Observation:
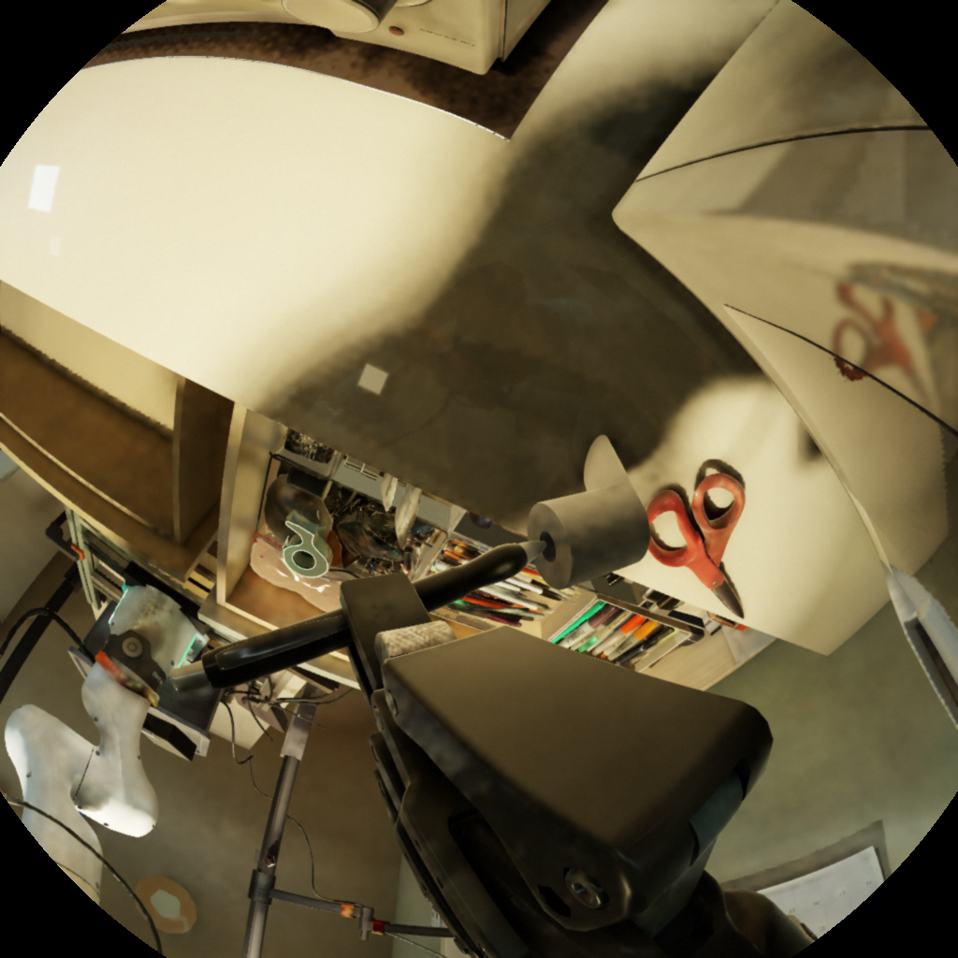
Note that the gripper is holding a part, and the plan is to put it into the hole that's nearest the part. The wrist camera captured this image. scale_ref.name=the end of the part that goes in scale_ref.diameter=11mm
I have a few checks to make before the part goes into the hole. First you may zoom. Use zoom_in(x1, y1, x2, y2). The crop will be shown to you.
zoom_in(480, 490, 590, 600)
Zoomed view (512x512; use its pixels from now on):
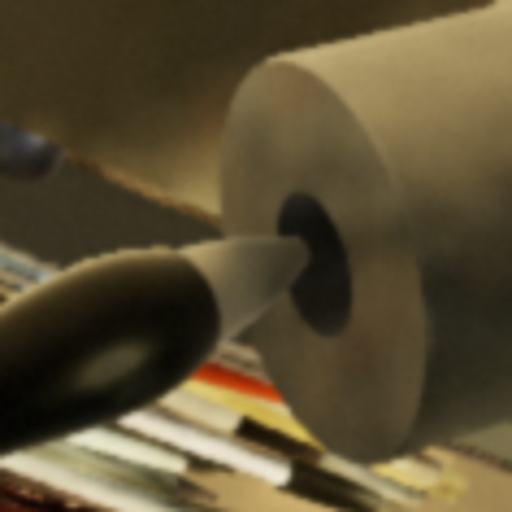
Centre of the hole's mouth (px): (313, 265)
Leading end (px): (301, 250)
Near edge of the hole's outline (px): (346, 256)
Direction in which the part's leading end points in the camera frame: [0.76, -0.18, 0.63]
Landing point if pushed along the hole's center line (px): (307, 248)
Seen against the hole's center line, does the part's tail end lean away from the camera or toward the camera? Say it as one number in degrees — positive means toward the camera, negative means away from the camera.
+19
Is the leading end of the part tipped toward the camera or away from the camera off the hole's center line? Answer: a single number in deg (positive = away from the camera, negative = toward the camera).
+19
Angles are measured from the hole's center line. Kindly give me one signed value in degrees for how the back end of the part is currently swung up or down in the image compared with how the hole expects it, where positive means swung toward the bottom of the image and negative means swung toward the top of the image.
+7°
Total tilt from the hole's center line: 21°
